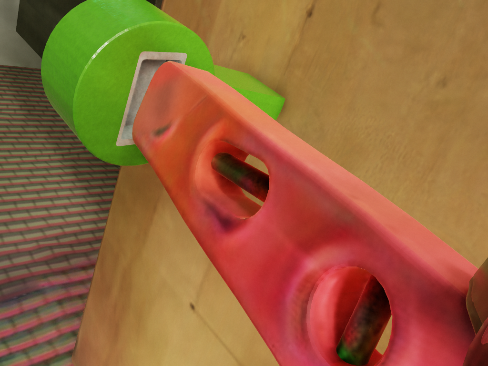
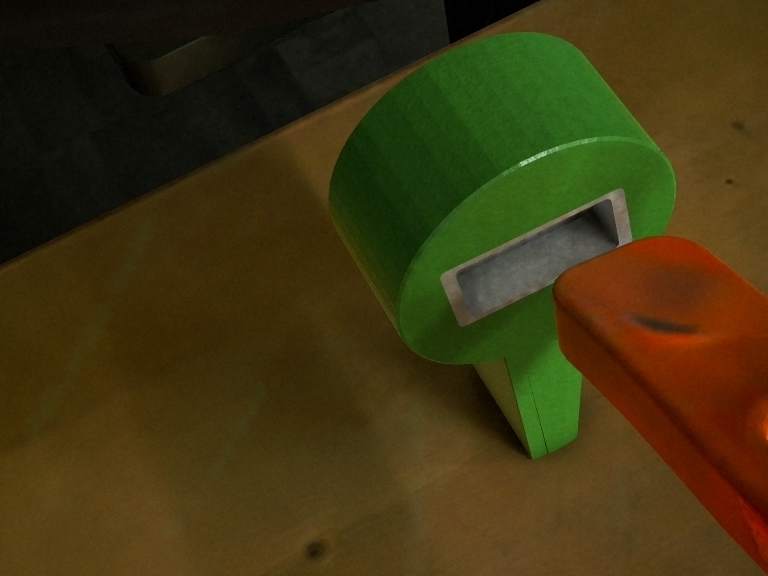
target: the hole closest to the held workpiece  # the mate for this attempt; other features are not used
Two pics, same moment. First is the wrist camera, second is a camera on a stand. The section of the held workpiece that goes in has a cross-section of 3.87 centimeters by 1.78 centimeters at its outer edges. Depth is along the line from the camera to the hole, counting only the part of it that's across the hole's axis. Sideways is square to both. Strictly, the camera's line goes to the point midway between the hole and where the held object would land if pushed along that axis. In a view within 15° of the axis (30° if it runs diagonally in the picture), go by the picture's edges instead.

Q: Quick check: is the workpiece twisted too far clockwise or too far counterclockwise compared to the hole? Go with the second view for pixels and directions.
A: clockwise

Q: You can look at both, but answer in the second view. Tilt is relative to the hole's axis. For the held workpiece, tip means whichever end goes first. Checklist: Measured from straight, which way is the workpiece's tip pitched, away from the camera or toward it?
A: The tip is pitched 11° away from the camera.

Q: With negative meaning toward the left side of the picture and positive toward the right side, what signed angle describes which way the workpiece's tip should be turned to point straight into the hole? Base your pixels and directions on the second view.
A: +8°

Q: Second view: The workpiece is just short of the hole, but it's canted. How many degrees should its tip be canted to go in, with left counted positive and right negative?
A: -8°

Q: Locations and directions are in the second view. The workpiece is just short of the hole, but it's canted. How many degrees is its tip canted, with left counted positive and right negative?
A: +8°

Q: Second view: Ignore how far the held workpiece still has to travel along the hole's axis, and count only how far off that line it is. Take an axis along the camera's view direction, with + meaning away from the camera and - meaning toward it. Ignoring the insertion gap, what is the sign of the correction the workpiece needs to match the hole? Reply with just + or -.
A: +

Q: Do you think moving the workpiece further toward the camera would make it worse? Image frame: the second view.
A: Yes

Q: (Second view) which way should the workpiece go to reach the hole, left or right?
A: left

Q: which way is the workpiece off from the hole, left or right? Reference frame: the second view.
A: right

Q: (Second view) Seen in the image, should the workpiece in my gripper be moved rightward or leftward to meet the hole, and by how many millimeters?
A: Leftward, 9.8 mm
